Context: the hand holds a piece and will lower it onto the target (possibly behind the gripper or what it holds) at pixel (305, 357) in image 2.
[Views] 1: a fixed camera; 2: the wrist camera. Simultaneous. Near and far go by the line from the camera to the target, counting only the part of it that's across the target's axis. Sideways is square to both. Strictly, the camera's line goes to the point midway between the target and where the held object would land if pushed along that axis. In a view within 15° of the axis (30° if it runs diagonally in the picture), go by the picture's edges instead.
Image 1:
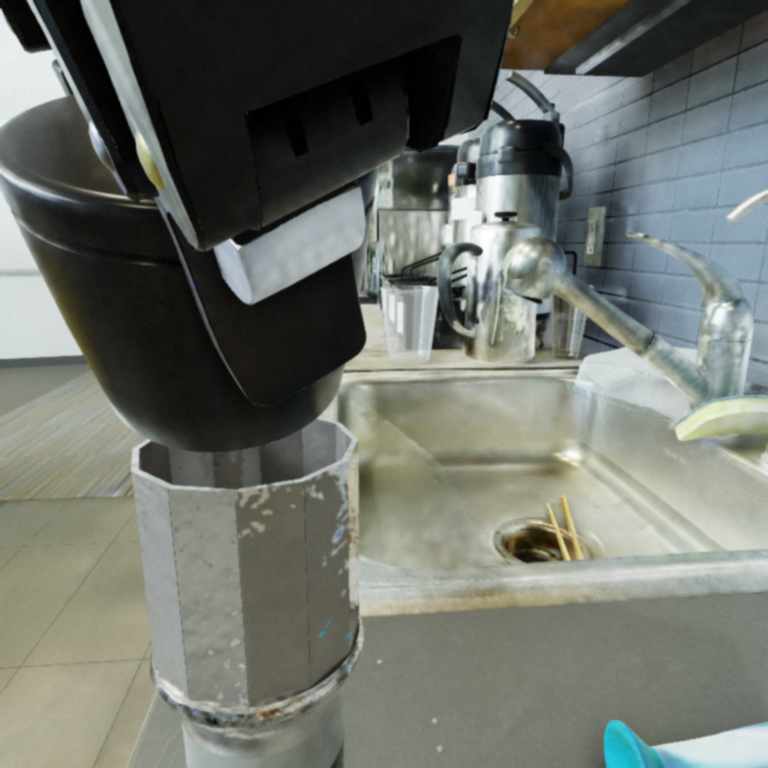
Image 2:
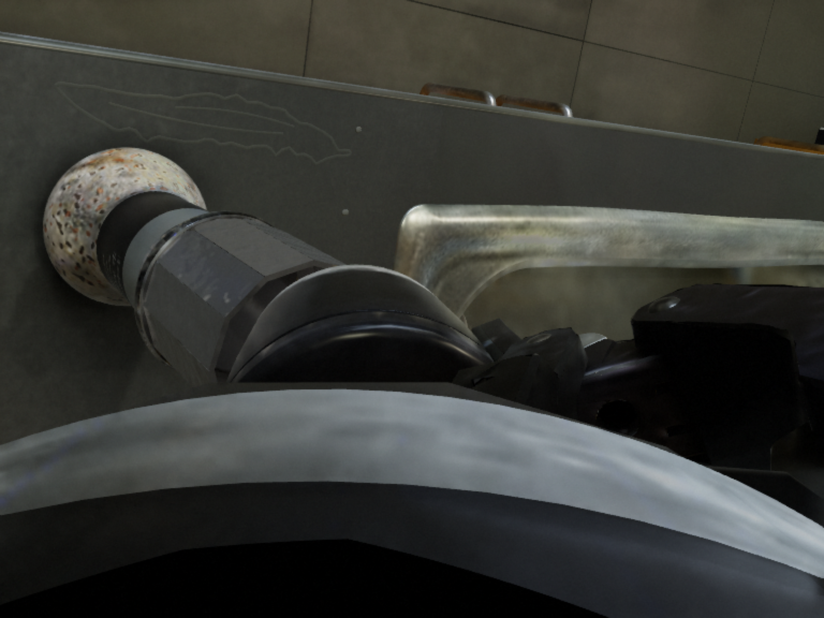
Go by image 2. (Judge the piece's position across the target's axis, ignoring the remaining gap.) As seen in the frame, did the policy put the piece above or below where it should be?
Above

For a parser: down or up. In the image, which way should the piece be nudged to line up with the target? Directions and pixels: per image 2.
down

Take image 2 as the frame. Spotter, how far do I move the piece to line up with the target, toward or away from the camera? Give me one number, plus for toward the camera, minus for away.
+1.3 mm

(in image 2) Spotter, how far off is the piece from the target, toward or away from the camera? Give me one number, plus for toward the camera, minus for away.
-1.3 mm

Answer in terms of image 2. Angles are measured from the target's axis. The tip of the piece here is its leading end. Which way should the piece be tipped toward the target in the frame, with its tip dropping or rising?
dropping

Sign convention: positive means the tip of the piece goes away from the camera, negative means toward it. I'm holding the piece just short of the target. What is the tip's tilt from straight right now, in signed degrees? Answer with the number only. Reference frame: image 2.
22

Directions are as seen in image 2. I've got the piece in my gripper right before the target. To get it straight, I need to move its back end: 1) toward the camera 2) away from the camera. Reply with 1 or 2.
2

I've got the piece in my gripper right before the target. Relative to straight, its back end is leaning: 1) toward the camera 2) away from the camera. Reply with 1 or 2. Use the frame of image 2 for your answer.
1
